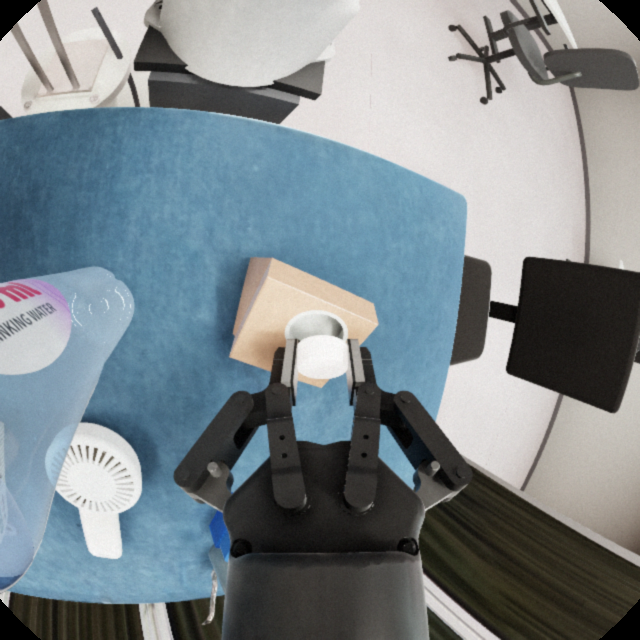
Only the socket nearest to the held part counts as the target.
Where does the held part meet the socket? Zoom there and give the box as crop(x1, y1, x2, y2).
crop(270, 270, 390, 390)
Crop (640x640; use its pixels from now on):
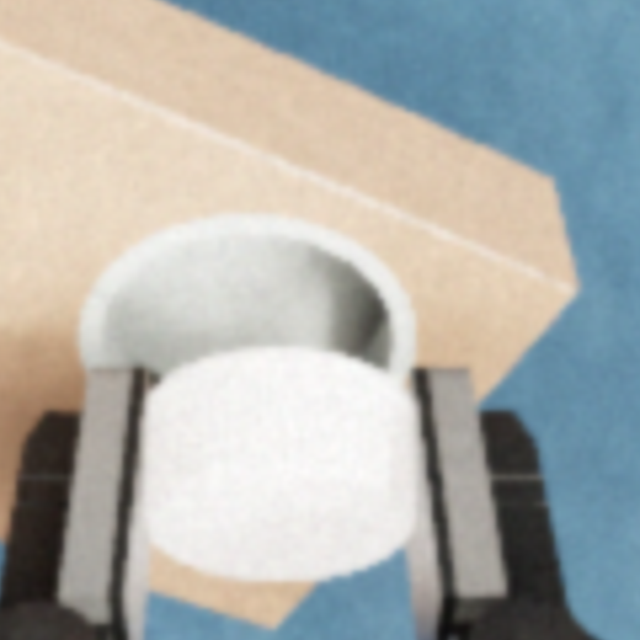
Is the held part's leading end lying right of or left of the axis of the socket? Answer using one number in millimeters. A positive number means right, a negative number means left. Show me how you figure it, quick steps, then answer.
Leading end at (279, 417), socket at (247, 346)
Gap along the axis ≈ 15.8 mm
Pushed straight in, it lands at (277, 326)
Its miss has a component of 30.2 px right
Scale that way ≈ 7.92 px/mm
Offset = 30.2 / 7.92 = 3.8 mm
Final answer: 3.8
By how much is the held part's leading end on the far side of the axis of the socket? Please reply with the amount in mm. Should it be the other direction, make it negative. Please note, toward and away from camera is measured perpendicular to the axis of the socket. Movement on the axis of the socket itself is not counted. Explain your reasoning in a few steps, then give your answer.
Leading end at (279, 417), socket at (247, 346)
Gap along the axis ≈ 15.8 mm
Pushed straight in, it lands at (277, 326)
Its miss has a component of 19.3 px towards the camera
Scale that way ≈ 5.78 px/mm
Offset = 19.3 / 5.78 = 3.3 mm
Final answer: -3.3
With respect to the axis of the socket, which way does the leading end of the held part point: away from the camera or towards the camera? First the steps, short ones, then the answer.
If it were straight, the held part would be seen about 46° from end-on
It's seen about 61° from end-on
Its rear end leans 61 - 46 = 15° away from the camera, so its leading end points towards the camera
Final answer: Towards
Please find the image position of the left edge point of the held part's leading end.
(144, 416)
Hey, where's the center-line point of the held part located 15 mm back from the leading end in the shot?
(278, 532)
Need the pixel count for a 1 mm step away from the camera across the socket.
5.7
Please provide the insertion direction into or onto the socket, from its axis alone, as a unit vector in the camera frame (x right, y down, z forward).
[-0.01, -0.65, 0.76]
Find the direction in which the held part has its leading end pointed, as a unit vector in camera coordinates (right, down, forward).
[0.01, -0.82, 0.57]
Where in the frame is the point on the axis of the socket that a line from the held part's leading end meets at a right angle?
(247, 437)
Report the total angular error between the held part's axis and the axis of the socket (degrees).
15°
